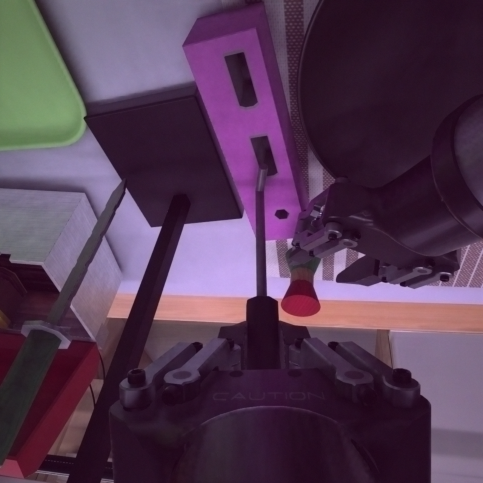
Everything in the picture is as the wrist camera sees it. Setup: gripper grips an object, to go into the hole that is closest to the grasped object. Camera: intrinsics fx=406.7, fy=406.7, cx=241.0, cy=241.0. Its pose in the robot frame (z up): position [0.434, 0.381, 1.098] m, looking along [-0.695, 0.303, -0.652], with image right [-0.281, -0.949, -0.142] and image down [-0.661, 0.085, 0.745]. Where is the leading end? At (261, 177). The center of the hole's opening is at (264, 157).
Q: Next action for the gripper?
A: Tilt the object's back end 8.1° left and 5.6° closer to the camera, pivoting on its leading end. Twist it 20.8° counterclockwise, as seen from its back end. Shift the object 13.0 mm closer to the camera. Then push it straight in.
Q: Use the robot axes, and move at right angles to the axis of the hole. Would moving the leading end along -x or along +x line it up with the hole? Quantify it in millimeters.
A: +x, 12.1 mm
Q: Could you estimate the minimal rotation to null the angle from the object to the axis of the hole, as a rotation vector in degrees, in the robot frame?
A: [-5, 8, 0]
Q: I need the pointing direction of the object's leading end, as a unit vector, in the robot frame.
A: [0.14, 0.09, -0.99]
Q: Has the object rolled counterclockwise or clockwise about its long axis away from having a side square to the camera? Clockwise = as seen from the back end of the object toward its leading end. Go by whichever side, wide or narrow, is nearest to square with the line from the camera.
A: clockwise
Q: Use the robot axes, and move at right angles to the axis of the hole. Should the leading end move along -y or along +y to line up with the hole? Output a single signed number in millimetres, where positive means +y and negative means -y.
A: -4.9
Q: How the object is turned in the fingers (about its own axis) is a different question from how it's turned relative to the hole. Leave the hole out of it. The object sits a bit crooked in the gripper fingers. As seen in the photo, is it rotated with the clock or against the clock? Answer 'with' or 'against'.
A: with
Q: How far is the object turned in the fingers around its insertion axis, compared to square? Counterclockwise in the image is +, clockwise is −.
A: -5.9°
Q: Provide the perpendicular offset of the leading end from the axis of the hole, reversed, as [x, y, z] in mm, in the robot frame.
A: [12.1, -4.9, 0.0]
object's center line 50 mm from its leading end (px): (262, 236)
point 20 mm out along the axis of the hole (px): (261, 176)
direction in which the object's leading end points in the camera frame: [0.01, -0.82, 0.57]
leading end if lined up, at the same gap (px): (263, 162)
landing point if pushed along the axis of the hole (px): (262, 172)
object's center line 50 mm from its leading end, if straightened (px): (252, 229)
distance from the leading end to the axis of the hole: 13.0 mm
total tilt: 9.8°
